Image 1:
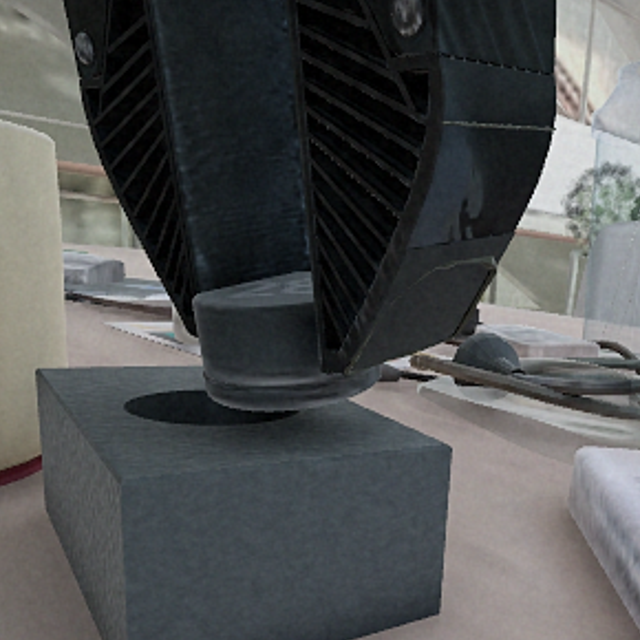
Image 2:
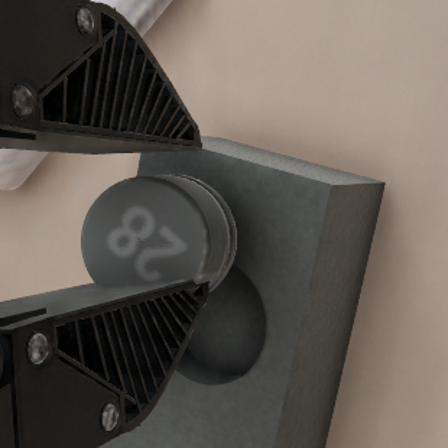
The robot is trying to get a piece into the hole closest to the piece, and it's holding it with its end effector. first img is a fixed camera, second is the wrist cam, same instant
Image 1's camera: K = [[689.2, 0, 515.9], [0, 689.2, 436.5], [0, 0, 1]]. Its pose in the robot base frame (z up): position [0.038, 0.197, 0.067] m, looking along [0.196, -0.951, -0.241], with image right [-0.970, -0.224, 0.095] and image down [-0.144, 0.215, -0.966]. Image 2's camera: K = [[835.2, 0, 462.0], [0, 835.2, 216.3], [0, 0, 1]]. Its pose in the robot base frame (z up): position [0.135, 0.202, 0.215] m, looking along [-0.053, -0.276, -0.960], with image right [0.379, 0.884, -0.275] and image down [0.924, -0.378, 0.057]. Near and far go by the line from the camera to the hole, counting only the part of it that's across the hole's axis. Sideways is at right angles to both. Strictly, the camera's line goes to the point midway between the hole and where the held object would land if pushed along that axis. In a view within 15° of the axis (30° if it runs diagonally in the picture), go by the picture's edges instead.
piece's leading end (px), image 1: (297, 380)
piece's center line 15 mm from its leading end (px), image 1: (285, 299)
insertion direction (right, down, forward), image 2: [0.27, -0.06, 0.96]
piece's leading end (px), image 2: (175, 238)
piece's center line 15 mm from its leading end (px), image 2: (147, 242)
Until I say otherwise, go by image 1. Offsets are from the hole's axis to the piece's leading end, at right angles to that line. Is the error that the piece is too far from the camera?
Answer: No
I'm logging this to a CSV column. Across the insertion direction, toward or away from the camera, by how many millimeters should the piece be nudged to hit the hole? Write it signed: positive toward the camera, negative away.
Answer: -16.0
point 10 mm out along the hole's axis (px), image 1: (216, 355)
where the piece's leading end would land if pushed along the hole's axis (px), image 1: (296, 425)
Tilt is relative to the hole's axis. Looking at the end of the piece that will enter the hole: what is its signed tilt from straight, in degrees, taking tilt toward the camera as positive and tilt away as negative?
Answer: -8°
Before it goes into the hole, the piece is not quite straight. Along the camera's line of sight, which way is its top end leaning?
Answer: Toward the camera
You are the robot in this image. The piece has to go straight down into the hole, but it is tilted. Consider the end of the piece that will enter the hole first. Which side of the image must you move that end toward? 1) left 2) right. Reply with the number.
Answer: 1
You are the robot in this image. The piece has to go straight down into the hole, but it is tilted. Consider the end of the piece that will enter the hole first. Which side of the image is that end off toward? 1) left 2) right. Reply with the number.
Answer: 2
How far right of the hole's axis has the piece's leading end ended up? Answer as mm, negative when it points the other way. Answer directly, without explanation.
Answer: 14.4
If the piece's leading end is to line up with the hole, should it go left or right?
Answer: left
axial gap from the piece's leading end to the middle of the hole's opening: 8.5 mm
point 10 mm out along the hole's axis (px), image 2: (184, 328)
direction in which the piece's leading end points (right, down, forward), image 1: [0.01, 0.91, 0.42]
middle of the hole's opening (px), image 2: (208, 321)
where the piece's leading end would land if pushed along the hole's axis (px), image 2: (195, 235)
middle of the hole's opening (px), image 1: (216, 405)
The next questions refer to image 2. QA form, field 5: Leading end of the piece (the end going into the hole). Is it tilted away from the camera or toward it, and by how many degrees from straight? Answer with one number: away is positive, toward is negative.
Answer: 12°
